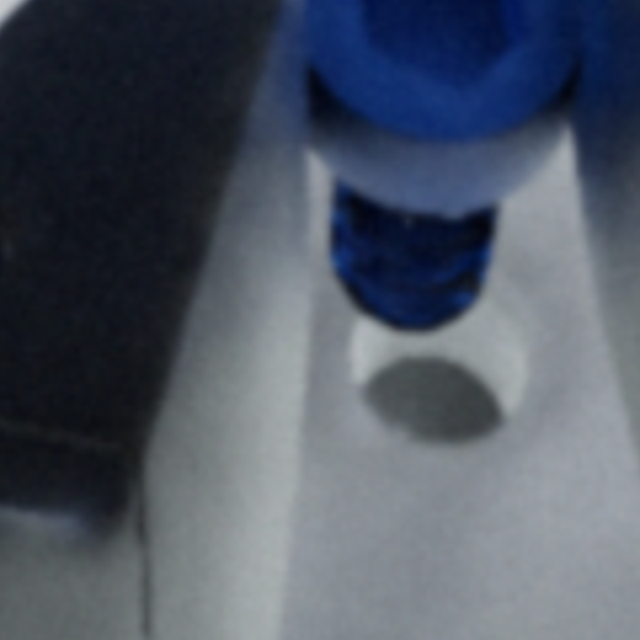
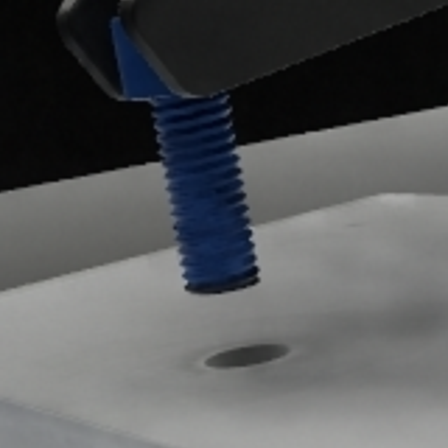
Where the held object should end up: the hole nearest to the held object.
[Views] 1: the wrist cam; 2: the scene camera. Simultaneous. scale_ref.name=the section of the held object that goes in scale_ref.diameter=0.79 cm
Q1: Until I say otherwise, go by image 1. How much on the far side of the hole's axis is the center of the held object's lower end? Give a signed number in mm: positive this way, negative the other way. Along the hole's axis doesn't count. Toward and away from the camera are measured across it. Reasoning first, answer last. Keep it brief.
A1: Image 1: bottom at (409, 254), hole at (439, 354)
Image 2: bottom at (223, 286), hole at (247, 355)
Let g be the gap along the axis, d the offset away from image 1's camera, and s the offset to the right in image 1
s ≈ -2.2 mm
In image 1 it looks 4.4 mm out along the axis: 0.32 g + 0.95 d + 0.02 s = 4.4
In image 2 it looks 7.3 mm out along the axis: 0.97 g - 0.06 d + 0.22 s = 7.3
Solving: g = 8.1 mm, d = 1.9 mm
Final answer: 1.9

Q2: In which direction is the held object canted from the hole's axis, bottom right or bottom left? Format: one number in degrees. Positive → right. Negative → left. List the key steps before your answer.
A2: Bottom at (409, 254)
20 mm back along its center line: (429, 82)
If it were straight, that would be at (427, 86)
The difference has a component of 1.6 px right
At about 23.19 px/mm, that's 1.6 / 23.19 = 0.1 mm
Its upper end leans asin(0.1 / 20) = 0° that way
Final answer: 0

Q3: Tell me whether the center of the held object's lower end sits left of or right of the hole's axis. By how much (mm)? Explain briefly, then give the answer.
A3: Bottom at (409, 254), hole at (439, 354)
Gap along the axis ≈ 8.1 mm
Pushed straight in, it lands at (403, 311)
Its miss has a component of 41.9 px left
Scale that way ≈ 19.34 px/mm
Offset = 41.9 / 19.34 = 2.2 mm
Final answer: 2.2 mm left
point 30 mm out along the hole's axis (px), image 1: (475, 118)
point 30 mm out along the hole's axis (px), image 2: (199, 66)
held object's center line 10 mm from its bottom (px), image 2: (205, 189)
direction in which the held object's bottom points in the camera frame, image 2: [0.16, 0.96, 0.25]
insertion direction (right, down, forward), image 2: [0.15, 0.96, 0.25]
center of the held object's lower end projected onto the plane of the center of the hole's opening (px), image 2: (236, 362)
